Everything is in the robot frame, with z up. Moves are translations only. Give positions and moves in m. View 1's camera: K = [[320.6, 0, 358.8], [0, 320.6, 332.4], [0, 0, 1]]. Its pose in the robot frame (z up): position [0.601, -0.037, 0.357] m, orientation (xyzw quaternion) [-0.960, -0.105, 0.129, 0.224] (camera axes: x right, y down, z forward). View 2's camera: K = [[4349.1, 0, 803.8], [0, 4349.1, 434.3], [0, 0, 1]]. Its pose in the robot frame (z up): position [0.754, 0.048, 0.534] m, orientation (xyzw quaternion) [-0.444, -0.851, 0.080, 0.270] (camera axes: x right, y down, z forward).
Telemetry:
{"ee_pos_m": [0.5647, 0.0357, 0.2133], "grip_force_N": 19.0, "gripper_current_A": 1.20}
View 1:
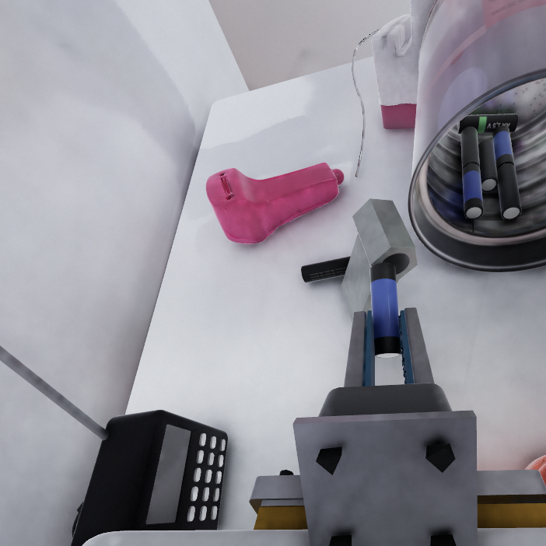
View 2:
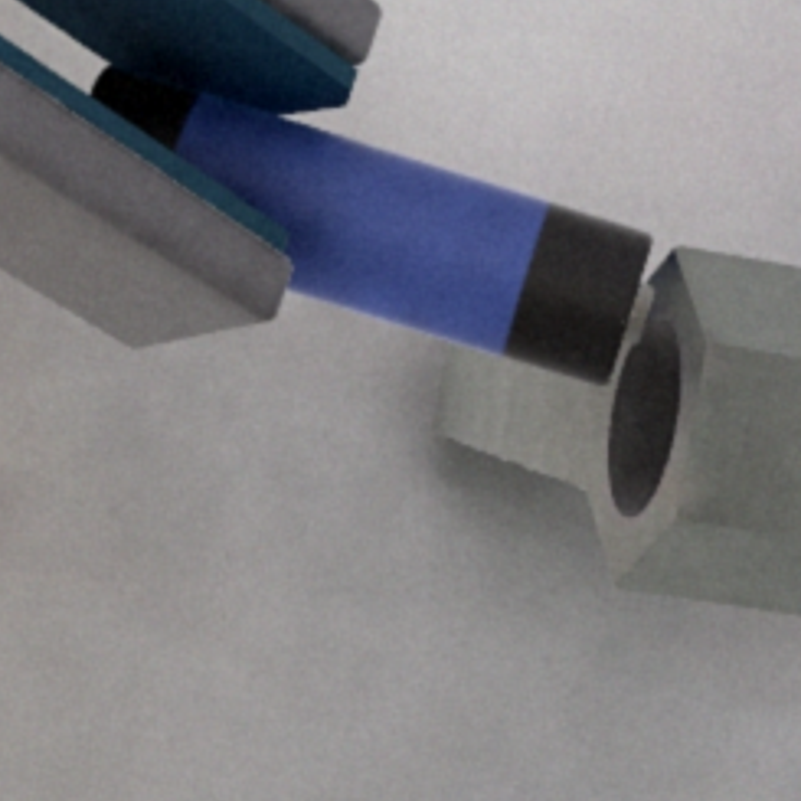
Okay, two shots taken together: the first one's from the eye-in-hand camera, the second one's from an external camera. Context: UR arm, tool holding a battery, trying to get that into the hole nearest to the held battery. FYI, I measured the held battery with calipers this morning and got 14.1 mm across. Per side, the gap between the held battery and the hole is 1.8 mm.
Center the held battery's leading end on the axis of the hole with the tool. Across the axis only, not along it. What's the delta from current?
[0.0063, 0.0037, -0.0044]
